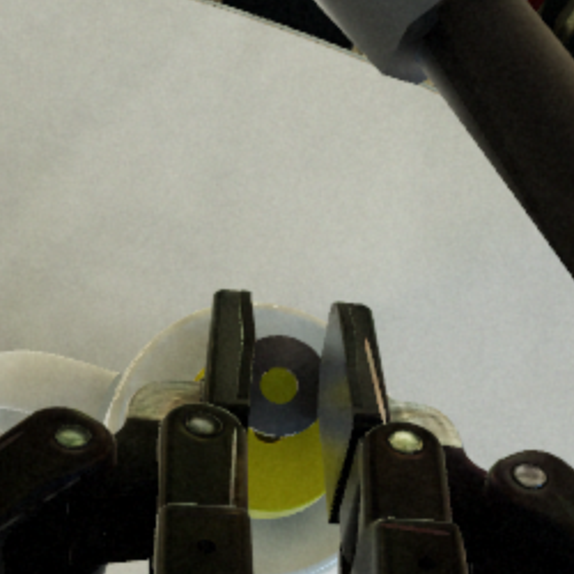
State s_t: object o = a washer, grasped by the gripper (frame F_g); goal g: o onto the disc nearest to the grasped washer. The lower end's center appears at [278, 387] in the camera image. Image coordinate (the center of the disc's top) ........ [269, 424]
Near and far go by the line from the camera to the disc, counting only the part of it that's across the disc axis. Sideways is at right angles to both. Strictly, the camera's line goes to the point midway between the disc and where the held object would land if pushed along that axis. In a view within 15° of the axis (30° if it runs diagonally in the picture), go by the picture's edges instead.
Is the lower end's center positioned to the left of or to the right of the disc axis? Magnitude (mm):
2.5 mm left
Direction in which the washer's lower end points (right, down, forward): [-0.12, 0.40, 0.91]
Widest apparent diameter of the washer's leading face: 102 px
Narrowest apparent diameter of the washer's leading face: 98 px
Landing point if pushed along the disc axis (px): [260, 416]
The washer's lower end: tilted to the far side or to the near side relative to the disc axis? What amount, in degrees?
4° to the far side
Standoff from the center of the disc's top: 24.1 mm
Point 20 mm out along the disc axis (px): [284, 401]
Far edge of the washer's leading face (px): [304, 345]
